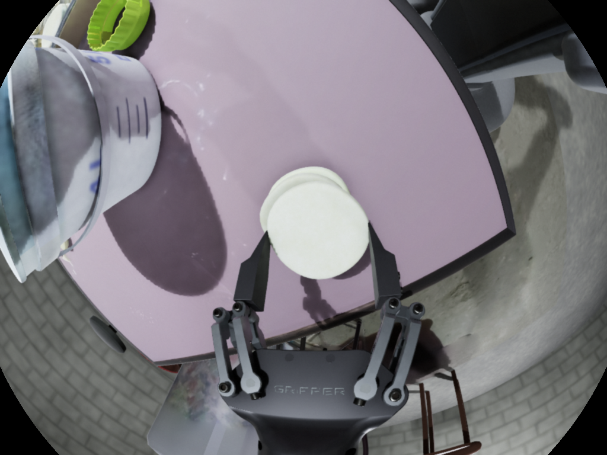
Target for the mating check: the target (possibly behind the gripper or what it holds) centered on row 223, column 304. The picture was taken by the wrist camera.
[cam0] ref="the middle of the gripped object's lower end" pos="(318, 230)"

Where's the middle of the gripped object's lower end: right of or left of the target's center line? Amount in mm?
Right, 11.6 mm
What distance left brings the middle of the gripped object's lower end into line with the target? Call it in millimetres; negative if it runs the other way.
+11.6
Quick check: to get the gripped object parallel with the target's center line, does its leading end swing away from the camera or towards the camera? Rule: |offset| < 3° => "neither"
Towards
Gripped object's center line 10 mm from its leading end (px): (317, 235)
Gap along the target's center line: 8.6 mm
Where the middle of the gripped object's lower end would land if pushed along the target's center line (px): (319, 225)
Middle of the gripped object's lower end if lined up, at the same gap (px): (302, 228)
